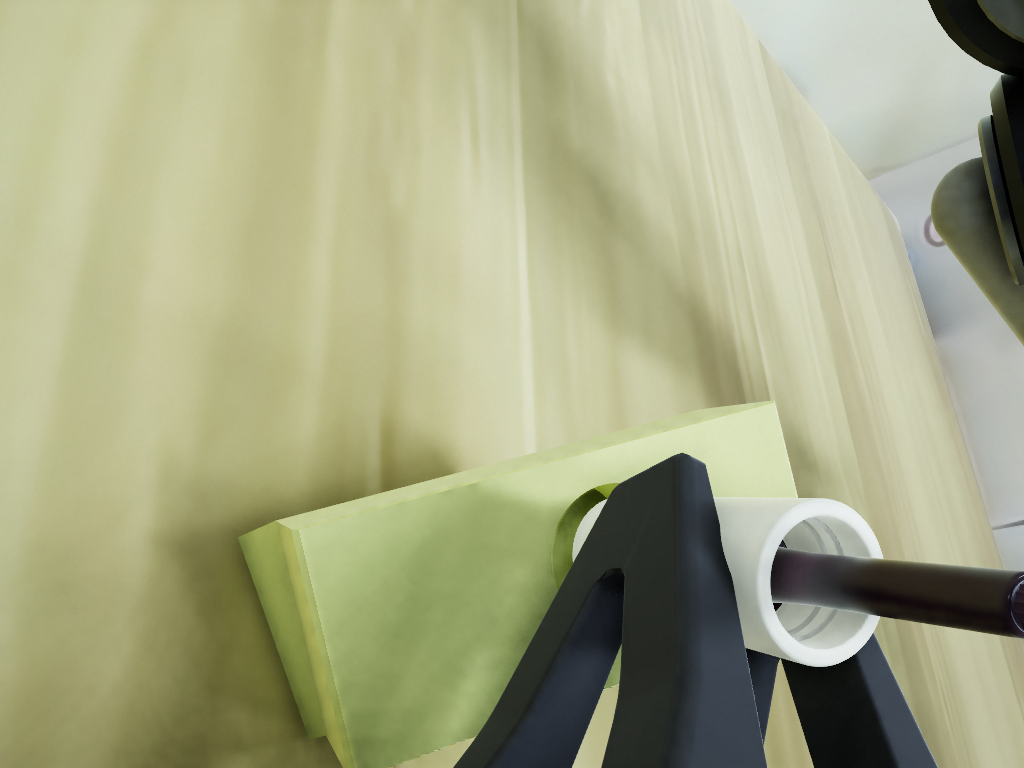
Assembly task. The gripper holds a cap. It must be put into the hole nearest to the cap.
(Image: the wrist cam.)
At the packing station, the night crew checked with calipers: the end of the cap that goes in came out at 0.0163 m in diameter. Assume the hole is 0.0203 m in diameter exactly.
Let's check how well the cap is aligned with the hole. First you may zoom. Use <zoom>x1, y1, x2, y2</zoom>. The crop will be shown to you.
<zoom>420, 198, 990, 768</zoom>
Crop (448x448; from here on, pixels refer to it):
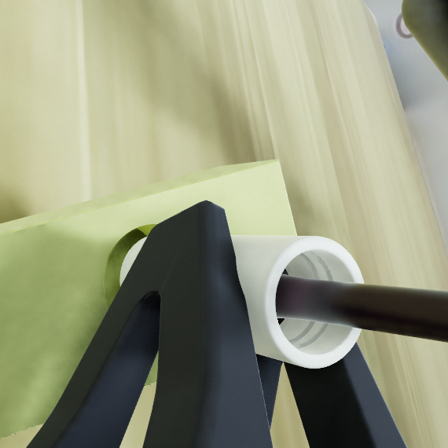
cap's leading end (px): (158, 278)
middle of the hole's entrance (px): (156, 280)
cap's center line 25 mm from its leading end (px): (243, 291)
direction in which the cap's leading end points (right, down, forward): [-0.40, 0.09, 0.91]
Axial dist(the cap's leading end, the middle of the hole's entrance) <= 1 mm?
yes
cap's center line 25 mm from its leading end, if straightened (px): (230, 292)
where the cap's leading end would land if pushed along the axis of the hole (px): (155, 278)
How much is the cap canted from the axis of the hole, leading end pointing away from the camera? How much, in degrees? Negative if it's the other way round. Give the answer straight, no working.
-5
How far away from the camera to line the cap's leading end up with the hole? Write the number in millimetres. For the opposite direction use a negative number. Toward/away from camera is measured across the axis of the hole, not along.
+0.1
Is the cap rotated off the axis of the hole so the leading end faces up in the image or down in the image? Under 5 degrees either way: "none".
none
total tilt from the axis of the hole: 5 degrees
